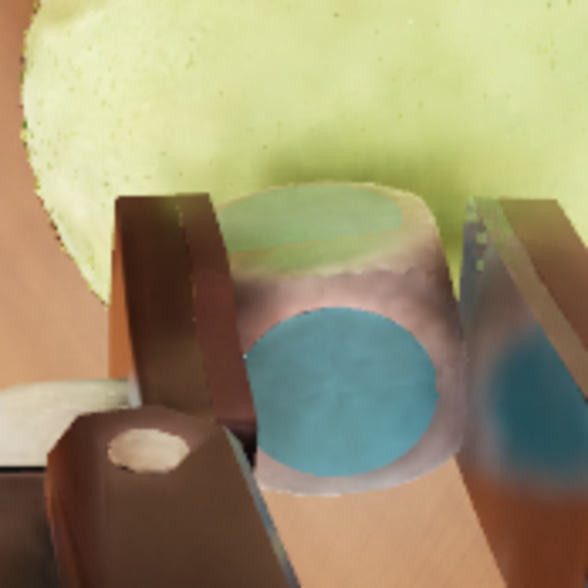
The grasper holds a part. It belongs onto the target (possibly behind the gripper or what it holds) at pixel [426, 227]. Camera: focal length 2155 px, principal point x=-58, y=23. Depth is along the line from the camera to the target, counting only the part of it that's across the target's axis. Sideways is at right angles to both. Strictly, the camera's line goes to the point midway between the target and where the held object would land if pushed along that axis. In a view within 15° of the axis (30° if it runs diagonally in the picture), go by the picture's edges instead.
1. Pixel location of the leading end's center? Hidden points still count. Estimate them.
x=306, y=281
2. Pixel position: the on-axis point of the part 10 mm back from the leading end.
x=324, y=327
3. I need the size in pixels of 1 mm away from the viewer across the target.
10.6
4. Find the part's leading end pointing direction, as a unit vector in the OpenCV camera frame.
[0.02, -0.25, 0.97]
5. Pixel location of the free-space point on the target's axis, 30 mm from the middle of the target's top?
x=517, y=416
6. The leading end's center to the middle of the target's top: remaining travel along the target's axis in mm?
1.2 mm
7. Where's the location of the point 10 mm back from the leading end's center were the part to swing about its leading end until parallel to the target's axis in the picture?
x=327, y=340
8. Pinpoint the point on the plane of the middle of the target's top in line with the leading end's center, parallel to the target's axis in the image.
x=304, y=275
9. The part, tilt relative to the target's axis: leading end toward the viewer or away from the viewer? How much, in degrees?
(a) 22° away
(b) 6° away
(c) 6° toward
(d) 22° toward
b
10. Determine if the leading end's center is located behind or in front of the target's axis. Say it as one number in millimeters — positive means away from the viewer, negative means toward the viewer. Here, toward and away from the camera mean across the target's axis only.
0.1
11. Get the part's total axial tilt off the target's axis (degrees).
6
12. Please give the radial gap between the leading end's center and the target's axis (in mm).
10.9
